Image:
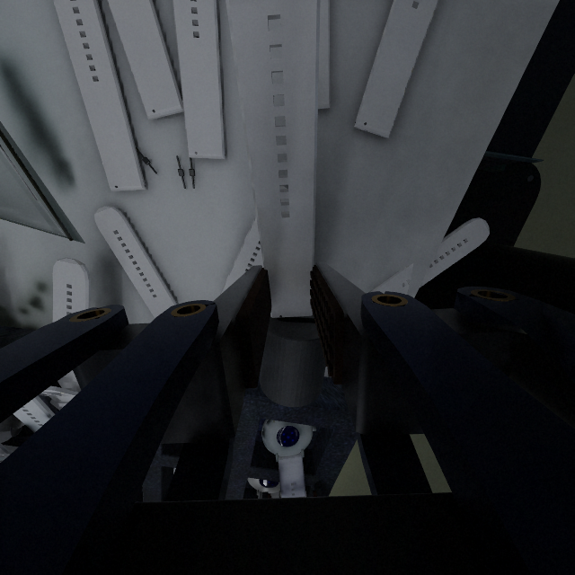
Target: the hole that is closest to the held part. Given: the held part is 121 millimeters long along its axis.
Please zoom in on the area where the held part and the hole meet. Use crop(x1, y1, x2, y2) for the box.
crop(210, 150, 420, 360)
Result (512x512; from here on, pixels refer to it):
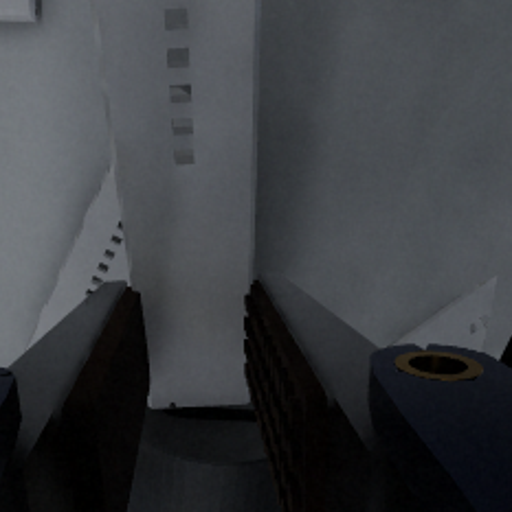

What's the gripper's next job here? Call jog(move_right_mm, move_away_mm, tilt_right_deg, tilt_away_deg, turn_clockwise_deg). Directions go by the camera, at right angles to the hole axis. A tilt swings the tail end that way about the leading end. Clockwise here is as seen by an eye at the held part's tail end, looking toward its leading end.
jog(3.6, 1.2, 6, 20, 0)
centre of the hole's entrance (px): (214, 413)
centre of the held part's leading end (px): (199, 403)
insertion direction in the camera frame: [-0.08, 0.93, 0.35]
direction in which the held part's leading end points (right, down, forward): [0.05, 0.76, 0.65]
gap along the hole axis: 2.8 mm
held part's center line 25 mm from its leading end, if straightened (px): (210, 292)
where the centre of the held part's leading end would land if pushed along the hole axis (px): (197, 414)
